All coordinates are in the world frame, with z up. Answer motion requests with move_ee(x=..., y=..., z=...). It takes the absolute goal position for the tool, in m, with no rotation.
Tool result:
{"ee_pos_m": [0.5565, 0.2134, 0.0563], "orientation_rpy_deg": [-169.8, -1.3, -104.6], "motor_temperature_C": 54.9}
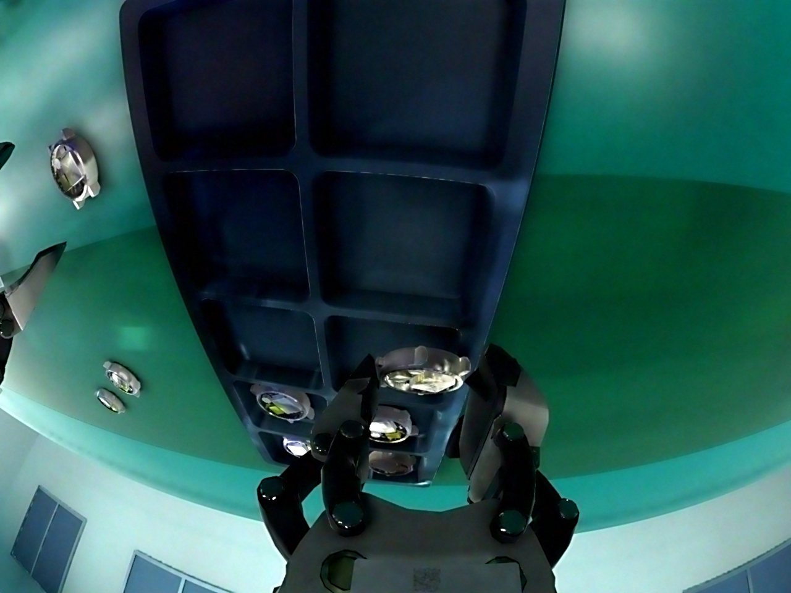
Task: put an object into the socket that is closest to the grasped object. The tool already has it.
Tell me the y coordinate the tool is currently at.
0.2134 m
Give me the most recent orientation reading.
[-169.8, -1.3, -104.6]
